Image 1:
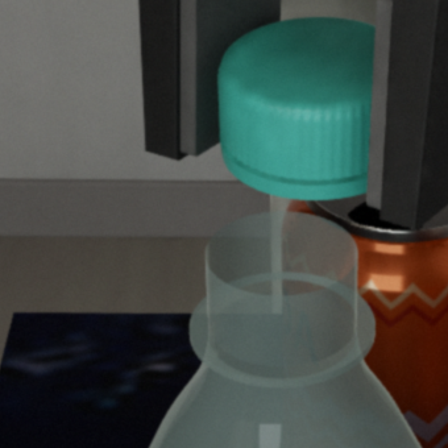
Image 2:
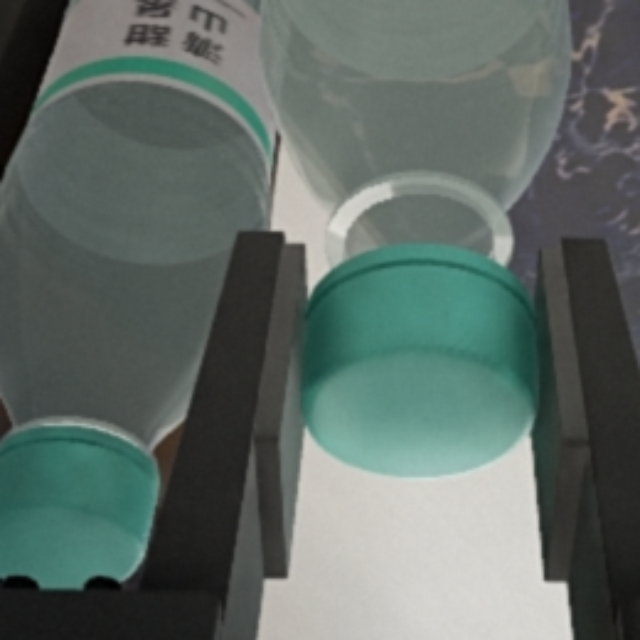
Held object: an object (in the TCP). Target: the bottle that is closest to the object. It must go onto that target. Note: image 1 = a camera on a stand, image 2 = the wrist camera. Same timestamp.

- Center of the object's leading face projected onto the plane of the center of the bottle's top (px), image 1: (320, 282)
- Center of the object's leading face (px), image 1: (320, 145)
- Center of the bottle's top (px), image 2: (419, 249)
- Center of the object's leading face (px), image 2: (420, 321)
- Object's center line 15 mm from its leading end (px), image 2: (419, 408)
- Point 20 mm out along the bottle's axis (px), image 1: (281, 224)
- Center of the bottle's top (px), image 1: (282, 321)
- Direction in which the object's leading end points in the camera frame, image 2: [-0.02, -0.68, 0.74]
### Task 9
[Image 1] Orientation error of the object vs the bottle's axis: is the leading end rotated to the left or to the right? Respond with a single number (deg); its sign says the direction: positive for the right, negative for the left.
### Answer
2
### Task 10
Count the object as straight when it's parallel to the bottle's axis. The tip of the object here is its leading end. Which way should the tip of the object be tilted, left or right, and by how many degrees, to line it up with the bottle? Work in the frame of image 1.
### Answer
Left, 2 degrees
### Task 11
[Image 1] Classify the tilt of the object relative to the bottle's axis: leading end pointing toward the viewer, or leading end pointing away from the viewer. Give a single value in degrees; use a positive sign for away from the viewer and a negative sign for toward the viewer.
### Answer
2
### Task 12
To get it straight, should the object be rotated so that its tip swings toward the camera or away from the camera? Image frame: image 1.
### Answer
Toward the camera
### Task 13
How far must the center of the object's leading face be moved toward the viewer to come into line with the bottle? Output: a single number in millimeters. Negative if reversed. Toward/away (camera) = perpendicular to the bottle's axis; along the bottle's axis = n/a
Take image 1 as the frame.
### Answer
12.0
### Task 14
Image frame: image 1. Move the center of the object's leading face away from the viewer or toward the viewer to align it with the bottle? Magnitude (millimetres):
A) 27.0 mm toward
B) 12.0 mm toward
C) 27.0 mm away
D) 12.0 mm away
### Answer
B
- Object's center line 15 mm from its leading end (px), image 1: (316, 68)
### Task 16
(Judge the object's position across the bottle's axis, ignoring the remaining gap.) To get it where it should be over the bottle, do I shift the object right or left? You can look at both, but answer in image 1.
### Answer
left
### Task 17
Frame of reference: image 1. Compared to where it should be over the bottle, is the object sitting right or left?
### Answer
right
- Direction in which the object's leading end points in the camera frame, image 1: [-0.01, 0.81, 0.59]
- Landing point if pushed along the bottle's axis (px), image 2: (417, 189)
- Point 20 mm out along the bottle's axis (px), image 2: (420, 339)
